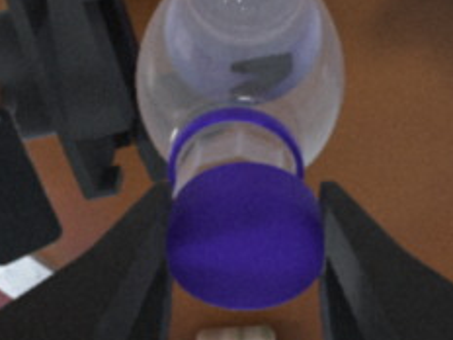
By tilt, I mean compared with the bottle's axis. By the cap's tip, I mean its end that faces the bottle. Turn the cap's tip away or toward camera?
away

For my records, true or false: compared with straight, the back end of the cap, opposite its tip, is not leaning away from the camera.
False

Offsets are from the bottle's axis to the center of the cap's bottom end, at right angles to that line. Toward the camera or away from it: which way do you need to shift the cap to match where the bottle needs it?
Toward

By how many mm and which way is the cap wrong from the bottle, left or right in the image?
2.3 mm right
